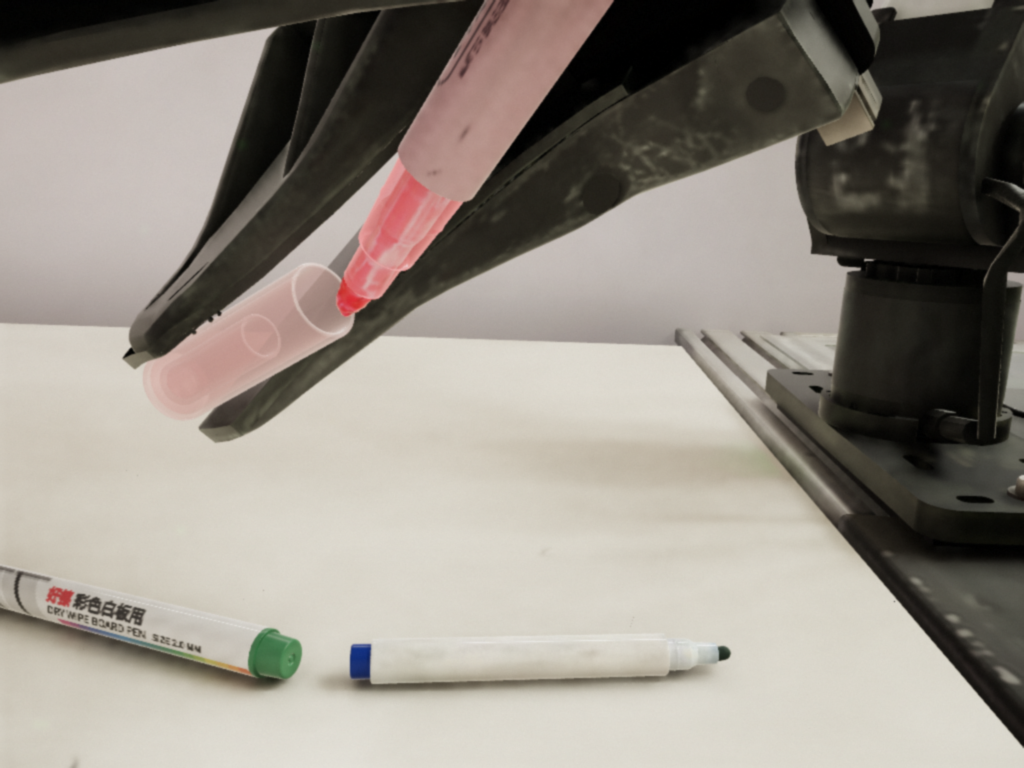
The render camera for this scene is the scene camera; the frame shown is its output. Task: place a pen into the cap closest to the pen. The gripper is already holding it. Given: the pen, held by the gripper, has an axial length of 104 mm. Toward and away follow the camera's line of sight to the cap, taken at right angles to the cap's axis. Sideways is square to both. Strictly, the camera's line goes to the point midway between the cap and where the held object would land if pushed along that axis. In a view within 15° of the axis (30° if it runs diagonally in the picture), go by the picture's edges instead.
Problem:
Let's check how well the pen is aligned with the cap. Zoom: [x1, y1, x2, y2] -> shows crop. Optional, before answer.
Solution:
[210, 150, 520, 460]
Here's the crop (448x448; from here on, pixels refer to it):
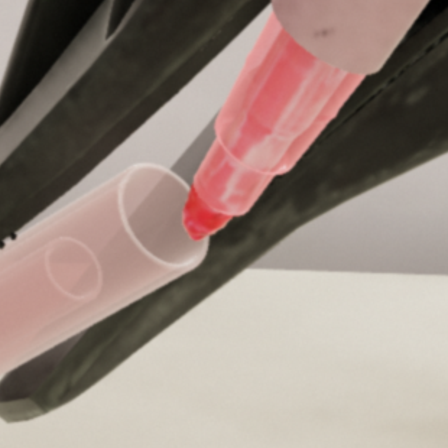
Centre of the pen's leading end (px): x=190, y=235
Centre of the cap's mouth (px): x=164, y=216
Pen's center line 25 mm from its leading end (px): x=316, y=41
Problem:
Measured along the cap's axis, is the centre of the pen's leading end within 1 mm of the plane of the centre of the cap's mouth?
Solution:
No
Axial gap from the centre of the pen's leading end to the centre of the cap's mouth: 8.5 mm
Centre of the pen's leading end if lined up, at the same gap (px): x=218, y=185
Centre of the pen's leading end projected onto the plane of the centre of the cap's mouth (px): x=135, y=266
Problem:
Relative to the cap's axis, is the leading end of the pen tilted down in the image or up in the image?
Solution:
Down
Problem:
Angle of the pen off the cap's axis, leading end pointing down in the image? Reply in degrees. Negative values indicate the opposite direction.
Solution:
22
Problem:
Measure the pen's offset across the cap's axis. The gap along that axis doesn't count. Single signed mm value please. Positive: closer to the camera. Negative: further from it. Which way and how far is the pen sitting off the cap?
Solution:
7.7
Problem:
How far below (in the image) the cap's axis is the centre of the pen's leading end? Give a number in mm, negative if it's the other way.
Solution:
2.9
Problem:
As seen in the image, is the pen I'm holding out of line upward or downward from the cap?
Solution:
downward
